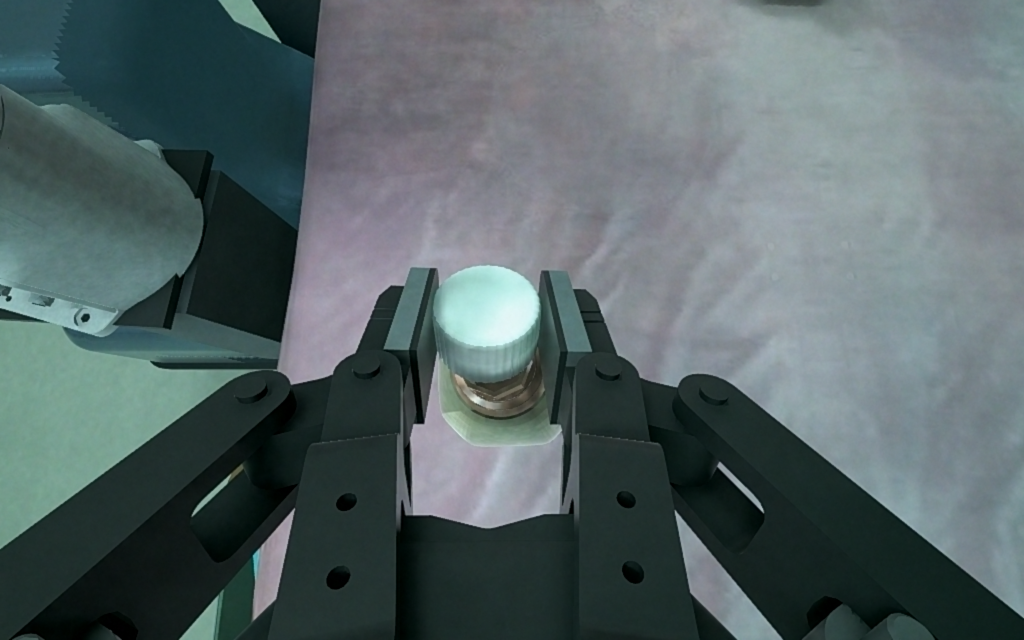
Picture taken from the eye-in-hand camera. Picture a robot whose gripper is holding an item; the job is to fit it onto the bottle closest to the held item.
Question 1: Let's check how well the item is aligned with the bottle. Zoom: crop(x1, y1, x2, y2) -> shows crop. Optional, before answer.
crop(380, 270, 550, 440)
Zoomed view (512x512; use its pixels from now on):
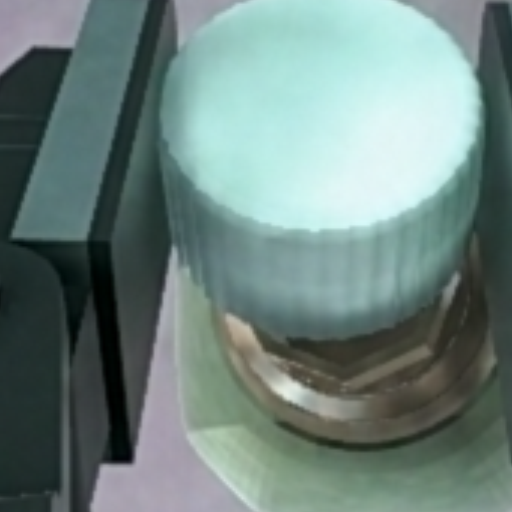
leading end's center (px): (323, 208)
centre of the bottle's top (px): (341, 266)
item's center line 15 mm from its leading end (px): (321, 106)
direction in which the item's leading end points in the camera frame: [-0.03, 0.62, 0.79]
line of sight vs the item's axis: 36°
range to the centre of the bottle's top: 13.9 cm
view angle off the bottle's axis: 11°
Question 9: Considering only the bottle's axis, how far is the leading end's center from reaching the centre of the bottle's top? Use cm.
Unclear from nearly end-on: about 0.20 to 1.70 cm. A side view would settle it.
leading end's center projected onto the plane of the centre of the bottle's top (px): (340, 234)
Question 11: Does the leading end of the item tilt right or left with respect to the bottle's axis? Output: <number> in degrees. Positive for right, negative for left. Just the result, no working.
-6
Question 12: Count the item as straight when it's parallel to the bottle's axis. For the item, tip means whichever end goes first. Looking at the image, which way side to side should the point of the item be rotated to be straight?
Right
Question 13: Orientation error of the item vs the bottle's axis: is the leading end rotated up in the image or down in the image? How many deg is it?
down, 25°
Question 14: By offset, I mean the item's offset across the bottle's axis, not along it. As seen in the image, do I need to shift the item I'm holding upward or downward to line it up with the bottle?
downward
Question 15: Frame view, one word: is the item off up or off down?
up
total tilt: 26°
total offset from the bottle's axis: 0.34 cm
